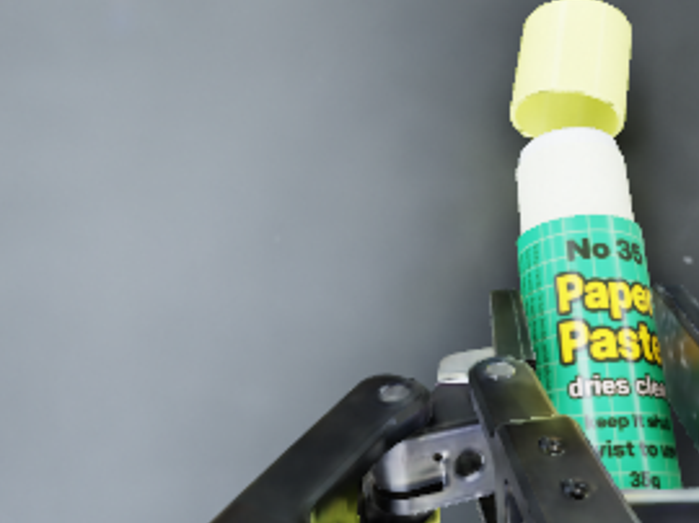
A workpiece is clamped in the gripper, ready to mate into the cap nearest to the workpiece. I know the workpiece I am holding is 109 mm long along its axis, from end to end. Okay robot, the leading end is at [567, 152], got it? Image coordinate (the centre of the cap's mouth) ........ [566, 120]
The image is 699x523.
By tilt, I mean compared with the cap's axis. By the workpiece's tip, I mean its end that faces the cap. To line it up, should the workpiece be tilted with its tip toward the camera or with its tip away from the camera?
Tilt it 2° with its tip toward the camera.
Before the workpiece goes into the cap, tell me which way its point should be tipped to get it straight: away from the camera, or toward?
Toward
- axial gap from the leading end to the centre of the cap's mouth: 12 mm
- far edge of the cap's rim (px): [563, 145]
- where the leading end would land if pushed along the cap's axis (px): [572, 112]
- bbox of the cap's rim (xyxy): [515, 91, 618, 145]
